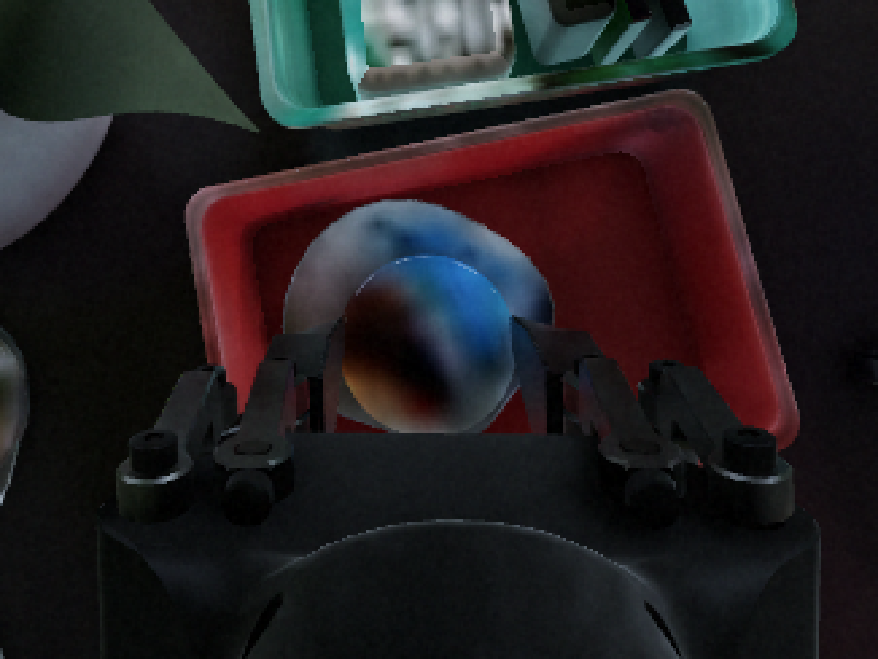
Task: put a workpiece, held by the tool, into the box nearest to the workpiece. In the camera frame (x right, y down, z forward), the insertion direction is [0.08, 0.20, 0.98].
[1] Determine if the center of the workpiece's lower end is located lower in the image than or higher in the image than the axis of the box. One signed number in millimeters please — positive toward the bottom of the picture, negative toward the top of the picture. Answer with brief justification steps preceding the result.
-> Leading end at (417, 316), box at (478, 312)
Gap along the axis ≈ 7.9 mm
Pushed straight in, it lands at (417, 316)
Its miss has a component of 4.0 px toward the bottom of the picture
Scale that way ≈ 3.87 px/mm
Offset = 4.0 / 3.87 = 1.0 mm
So: 1.0
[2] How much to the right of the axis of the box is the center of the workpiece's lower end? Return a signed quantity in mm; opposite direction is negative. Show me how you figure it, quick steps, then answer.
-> Leading end at (417, 316), box at (478, 312)
Gap along the axis ≈ 7.9 mm
Pushed straight in, it lands at (417, 316)
Its miss has a component of 60.7 px left
Scale that way ≈ 3.8 px/mm
Offset = 60.7 / 3.8 = 16.0 mm
So: -16.0
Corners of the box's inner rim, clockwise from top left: (194, 201), (696, 97), (792, 435), (248, 538)
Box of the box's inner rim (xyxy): [194, 97, 792, 538]
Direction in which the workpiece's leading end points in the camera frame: [0.07, 0.20, 0.98]
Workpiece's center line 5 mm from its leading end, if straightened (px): (417, 317)
